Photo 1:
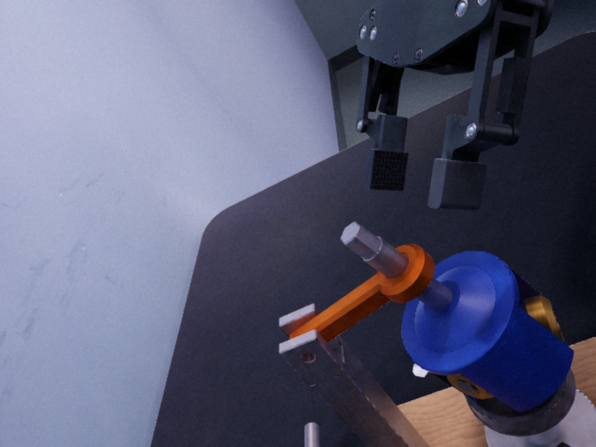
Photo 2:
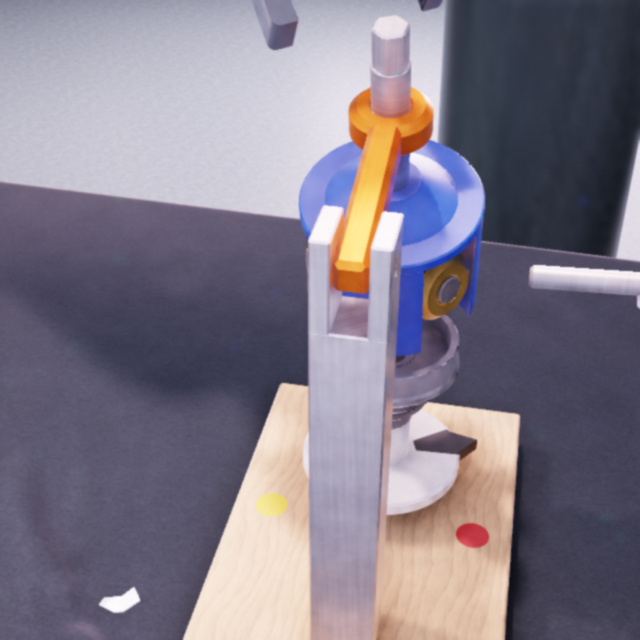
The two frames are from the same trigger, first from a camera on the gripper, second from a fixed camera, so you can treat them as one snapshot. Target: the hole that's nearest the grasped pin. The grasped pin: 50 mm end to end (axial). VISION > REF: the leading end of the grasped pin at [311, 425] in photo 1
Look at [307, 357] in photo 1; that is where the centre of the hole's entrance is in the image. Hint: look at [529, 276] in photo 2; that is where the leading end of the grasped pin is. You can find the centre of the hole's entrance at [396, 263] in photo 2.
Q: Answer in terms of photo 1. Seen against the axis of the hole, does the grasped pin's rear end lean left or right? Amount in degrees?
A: 1° left
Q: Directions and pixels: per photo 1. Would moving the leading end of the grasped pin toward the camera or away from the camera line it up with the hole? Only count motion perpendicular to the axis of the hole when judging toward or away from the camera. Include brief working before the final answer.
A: Photo 1: leading end at [311, 425], hole at [307, 357]
Photo 2: leading end at [529, 276], hole at [396, 263]
Let g be the gap along the axis, d the offset away from photo 1's camera, and s the offset to the right in photo 1
s ≈ 0.4 mm
In photo 1 it looks 27.0 mm out along the axis: 0.78 g + 0.62 d = 27.0
In photo 2 it looks -0.7 mm across the axis (down is positive): 1.0 d - 0.07 s = -0.7
Solving: g = 35.1 mm, d = -0.7 mm
Answer: away
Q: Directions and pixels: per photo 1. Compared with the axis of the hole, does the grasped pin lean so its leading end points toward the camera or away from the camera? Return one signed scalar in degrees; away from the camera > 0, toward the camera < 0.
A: 3
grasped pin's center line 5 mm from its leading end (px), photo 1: [312, 436]
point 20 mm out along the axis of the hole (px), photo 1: [309, 394]
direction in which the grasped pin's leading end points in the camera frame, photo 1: [0.01, -0.56, 0.83]
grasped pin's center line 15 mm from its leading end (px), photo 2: [588, 280]
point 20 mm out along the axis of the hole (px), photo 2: [471, 272]
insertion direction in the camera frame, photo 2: [-0.98, -0.12, 0.17]
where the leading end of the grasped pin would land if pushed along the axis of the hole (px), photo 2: [397, 260]
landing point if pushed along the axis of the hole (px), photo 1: [308, 356]
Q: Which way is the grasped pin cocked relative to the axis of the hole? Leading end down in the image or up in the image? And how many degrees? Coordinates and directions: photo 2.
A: 3° down
